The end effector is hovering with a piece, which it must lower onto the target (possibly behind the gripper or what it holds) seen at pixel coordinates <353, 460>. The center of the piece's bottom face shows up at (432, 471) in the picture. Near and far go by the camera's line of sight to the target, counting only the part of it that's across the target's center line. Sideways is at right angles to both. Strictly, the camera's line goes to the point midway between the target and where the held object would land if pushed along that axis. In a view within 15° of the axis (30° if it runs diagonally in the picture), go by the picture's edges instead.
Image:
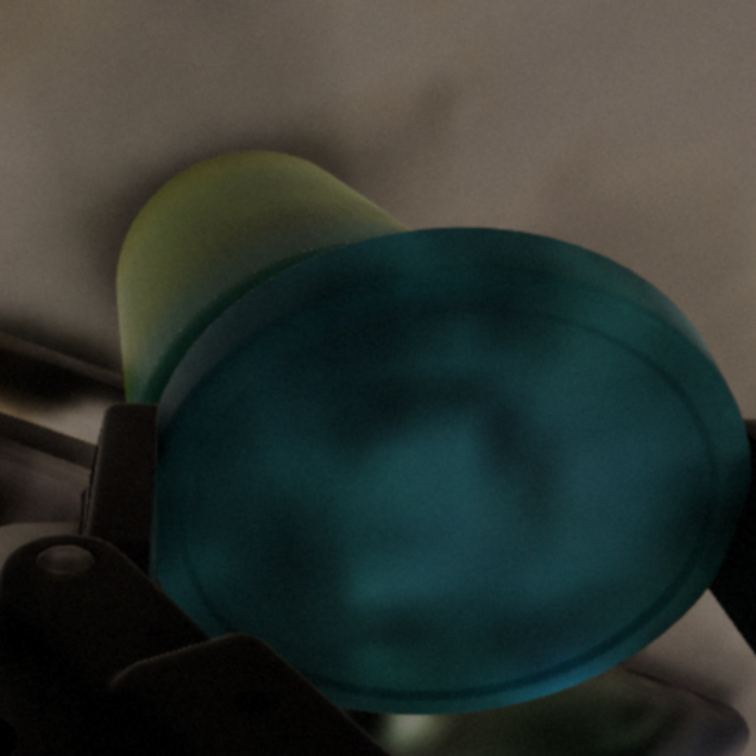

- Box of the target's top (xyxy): [128, 248, 568, 646]
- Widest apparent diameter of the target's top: 455 px
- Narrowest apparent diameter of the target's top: 375 px
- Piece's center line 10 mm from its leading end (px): (443, 526)
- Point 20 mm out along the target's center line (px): (397, 535)
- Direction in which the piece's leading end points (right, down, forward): [0.01, -0.57, 0.82]
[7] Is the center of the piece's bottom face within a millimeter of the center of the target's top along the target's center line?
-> No
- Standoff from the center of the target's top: 24 mm
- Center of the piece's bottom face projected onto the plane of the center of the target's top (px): (375, 386)
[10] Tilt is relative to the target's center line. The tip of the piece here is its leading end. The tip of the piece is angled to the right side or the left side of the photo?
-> It is angled to the right side.
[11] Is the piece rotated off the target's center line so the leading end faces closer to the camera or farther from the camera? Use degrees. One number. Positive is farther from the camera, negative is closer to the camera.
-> -4
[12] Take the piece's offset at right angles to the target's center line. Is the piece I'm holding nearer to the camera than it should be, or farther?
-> It's nearer than it should be.
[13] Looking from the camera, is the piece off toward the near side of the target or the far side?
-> Near side
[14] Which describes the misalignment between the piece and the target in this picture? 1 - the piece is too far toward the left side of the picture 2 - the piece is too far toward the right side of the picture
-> 2
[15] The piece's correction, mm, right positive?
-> -8 mm
